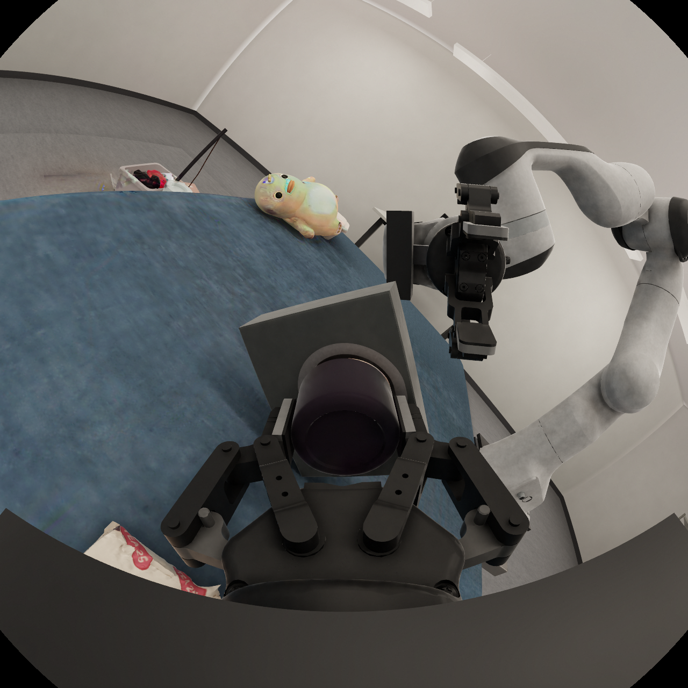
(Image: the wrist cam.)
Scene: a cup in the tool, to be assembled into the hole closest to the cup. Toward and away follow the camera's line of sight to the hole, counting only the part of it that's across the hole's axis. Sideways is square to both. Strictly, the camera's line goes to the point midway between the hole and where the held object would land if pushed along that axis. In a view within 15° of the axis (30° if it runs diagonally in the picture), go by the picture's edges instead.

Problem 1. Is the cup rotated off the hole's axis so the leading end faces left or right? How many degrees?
14° left
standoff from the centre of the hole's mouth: 10.7 mm
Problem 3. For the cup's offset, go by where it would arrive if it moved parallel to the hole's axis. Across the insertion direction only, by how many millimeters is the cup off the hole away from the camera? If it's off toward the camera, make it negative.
-3.8 mm
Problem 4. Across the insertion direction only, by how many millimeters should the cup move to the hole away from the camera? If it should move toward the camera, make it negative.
+3.8 mm
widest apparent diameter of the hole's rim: 91 px
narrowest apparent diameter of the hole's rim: 75 px
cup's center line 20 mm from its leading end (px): (345, 417)
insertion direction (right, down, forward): [0.26, -0.36, 0.90]
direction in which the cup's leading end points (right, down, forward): [0.01, -0.38, 0.93]
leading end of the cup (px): (346, 398)
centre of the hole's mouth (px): (350, 396)
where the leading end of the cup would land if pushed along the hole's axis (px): (350, 390)
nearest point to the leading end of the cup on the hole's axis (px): (346, 404)
